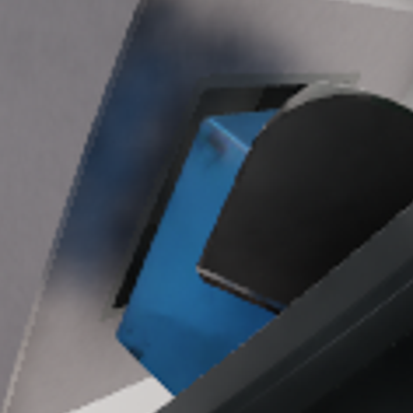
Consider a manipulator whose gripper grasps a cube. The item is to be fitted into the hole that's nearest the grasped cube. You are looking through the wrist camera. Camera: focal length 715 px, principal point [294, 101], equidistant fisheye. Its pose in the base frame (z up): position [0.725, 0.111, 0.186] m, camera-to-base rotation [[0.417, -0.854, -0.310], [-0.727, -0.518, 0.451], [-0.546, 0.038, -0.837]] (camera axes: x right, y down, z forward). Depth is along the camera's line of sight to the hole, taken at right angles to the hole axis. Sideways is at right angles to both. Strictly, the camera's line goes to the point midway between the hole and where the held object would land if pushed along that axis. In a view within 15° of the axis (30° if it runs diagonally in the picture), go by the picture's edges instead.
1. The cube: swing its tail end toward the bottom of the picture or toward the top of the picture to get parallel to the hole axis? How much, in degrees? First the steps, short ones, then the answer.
Leading end at [239, 213]
10 mm back along its center line: [275, 242]
If it were straight, that would be at [275, 243]
The difference has a component of 0.6 px toward the top of the picture
At about 5.16 px/mm, that's 0.6 / 5.16 = 0.1 mm
Its tail end leans asin(0.1 / 10) = 1° that way, so its leading end points toward the bottom of the picture
=> down, 1°
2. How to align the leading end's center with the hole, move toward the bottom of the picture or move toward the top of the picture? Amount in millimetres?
up, 3.4 mm
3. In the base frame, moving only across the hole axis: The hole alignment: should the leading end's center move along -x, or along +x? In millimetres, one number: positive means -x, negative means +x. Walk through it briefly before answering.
Move toward the bottom of the picture ≈ -3.4 mm, along [-0.86, 0.00, 0.51]
Move to the far side ≈ 4.0 mm, along [-0.51, 0.00, -0.86]
x: -3.4 × -0.86 + 4.0 × -0.51 = 0.9 mm
=> -0.9
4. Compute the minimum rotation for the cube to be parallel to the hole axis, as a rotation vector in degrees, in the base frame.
[0, 0, -1]
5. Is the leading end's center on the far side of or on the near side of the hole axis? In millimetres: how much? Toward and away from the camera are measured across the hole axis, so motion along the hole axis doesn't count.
near side, 4.0 mm
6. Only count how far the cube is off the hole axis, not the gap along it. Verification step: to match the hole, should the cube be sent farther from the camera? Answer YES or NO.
YES
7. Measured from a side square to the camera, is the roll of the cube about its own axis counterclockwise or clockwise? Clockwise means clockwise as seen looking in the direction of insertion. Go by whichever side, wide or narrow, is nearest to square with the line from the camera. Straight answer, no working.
counterclockwise
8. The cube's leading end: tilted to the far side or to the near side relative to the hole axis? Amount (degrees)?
0°
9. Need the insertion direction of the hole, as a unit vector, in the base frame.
[0.00, 1.00, 0.00]
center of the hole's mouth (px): [238, 190]
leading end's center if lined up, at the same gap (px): [256, 205]
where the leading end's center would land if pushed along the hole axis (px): [221, 197]
